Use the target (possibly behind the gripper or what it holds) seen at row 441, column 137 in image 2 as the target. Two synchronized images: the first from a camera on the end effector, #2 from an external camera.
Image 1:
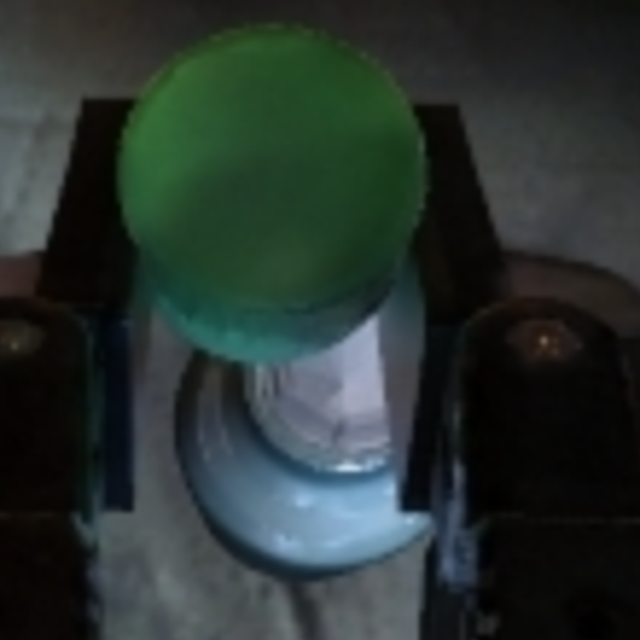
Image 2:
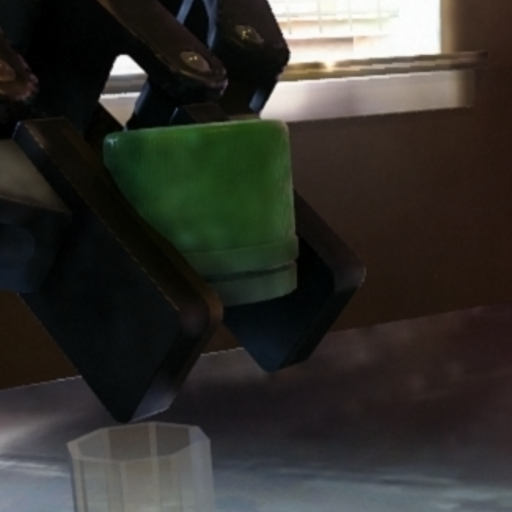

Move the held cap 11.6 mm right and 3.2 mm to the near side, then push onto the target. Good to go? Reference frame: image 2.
Not yet. That move goes the wrong way. Shift the held cap 11.6 mm left and 3.2 mm to the near side. Then slide it straight on.
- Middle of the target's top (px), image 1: (362, 336)
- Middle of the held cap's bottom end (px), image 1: (267, 237)
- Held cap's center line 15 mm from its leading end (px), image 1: (271, 190)
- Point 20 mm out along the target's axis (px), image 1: (380, 293)
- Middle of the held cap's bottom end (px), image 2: (208, 293)
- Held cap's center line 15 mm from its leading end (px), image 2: (199, 184)
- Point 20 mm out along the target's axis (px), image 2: (124, 301)
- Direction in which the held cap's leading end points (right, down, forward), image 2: [0.08, 0.96, 0.26]
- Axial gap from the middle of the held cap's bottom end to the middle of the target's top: 19.7 mm
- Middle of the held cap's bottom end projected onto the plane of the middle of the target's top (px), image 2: (218, 428)
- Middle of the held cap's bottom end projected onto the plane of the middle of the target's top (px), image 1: (264, 286)
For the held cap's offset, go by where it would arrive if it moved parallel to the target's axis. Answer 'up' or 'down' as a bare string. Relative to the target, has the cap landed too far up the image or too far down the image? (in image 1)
up
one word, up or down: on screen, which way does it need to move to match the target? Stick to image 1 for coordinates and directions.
down
